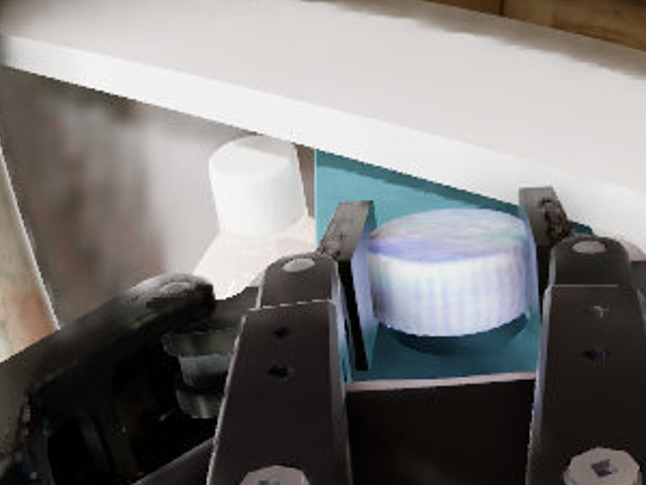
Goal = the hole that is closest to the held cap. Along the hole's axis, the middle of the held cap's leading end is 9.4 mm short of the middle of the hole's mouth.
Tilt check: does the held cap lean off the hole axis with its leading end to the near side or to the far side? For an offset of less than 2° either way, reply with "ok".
near side

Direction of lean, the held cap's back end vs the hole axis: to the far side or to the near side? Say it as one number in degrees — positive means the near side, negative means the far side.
-15

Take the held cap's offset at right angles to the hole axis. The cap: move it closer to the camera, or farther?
Farther
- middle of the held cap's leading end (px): (452, 298)
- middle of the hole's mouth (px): (454, 301)
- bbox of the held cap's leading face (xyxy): [370, 266, 534, 337]
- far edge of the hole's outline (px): (453, 254)
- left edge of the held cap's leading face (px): (370, 303)
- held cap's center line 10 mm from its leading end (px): (448, 251)
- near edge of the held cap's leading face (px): (451, 337)
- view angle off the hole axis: 50°
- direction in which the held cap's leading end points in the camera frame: [0.06, 0.94, 0.33]
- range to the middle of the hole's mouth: 15.1 cm
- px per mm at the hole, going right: 4.5
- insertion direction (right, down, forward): [0.00, 0.82, 0.57]
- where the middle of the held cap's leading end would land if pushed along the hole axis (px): (453, 332)
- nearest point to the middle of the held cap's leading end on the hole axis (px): (453, 267)
